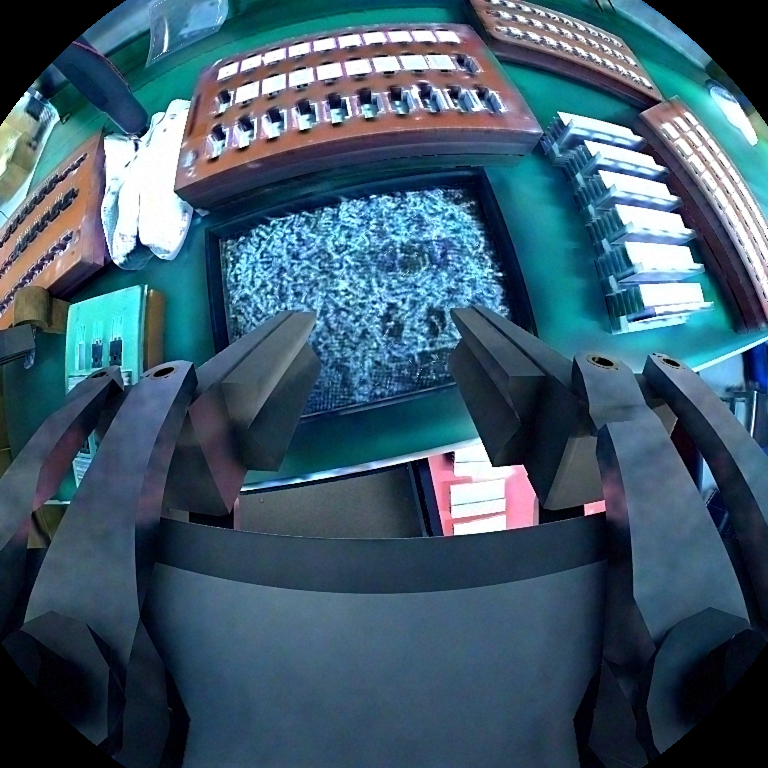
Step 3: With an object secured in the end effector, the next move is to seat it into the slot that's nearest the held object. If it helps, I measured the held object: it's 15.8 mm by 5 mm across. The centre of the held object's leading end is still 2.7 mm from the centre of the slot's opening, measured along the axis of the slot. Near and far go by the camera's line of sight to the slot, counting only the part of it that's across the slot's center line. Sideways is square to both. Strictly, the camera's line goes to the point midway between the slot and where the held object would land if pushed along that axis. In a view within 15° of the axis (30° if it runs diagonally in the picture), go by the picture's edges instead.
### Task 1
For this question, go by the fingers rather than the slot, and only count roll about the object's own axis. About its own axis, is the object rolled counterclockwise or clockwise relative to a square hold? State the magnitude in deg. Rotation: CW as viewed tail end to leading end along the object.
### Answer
Unclear from this view: somewhere between 5 deg clockwise and 29 deg counterclockwise. I'd look again from closer, or from another side.
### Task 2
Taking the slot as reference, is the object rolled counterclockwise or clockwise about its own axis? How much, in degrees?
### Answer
Hard to tell from this view: probably between 7 deg clockwise and 28 deg counterclockwise. I'd look again from closer, or from another side.
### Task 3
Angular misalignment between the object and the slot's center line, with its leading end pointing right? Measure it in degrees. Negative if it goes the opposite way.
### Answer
12
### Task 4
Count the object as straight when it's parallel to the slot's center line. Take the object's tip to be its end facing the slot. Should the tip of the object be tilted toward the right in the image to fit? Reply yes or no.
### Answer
no
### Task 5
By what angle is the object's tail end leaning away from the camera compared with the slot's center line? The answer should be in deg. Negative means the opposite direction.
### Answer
-4
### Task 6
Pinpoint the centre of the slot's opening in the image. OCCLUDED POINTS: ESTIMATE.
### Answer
(30, 327)
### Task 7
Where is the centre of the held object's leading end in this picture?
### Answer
(33, 329)
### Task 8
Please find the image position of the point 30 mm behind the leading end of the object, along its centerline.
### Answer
(29, 359)
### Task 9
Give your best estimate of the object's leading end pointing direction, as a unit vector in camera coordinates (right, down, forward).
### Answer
[-0.21, -0.96, 0.20]
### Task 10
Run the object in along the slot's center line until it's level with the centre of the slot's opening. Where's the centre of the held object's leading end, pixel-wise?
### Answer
(33, 326)
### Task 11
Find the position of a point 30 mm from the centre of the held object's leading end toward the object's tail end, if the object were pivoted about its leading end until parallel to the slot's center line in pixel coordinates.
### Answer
(34, 360)
